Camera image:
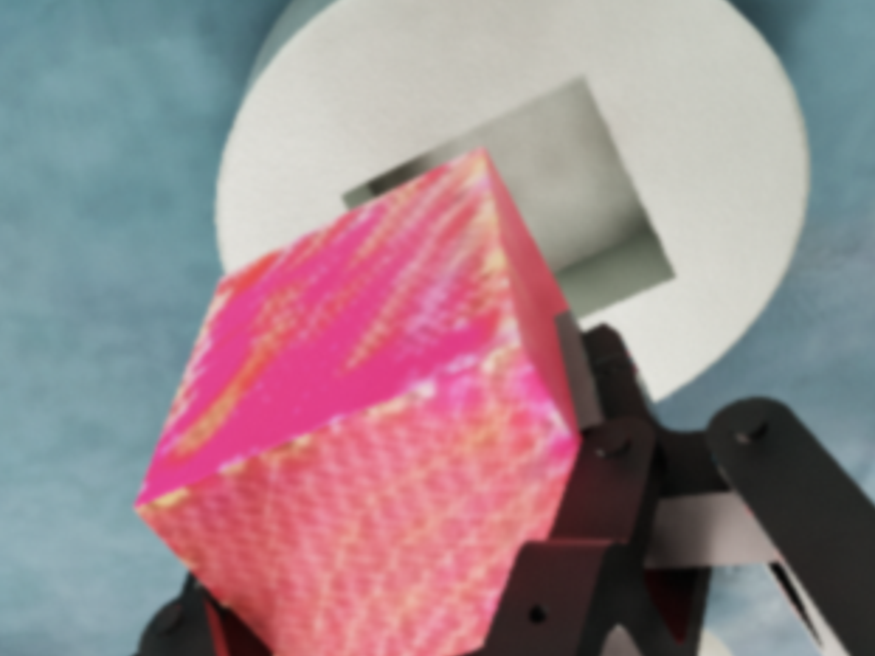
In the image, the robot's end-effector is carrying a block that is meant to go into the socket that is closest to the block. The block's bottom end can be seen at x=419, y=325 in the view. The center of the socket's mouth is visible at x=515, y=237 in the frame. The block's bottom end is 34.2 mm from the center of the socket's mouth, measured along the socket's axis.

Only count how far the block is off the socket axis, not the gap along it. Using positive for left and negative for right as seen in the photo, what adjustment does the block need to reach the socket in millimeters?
-27.6 mm
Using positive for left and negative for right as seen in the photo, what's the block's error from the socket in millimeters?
+27.6 mm
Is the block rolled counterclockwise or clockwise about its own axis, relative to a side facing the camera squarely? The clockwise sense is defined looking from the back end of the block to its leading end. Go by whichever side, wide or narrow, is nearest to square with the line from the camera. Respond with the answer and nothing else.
counterclockwise
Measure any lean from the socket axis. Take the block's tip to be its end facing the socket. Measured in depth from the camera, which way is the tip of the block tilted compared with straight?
Away from the camera
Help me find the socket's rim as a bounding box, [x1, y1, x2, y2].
[335, 72, 679, 371]
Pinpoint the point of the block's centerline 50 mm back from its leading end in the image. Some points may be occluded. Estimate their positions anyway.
x=423, y=481
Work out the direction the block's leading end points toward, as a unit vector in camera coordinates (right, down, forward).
[-0.03, -0.43, 0.90]
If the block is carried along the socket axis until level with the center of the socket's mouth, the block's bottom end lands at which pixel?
x=414, y=244
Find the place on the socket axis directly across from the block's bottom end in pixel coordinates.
x=535, y=317
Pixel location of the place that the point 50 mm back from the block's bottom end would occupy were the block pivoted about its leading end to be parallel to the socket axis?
x=429, y=498
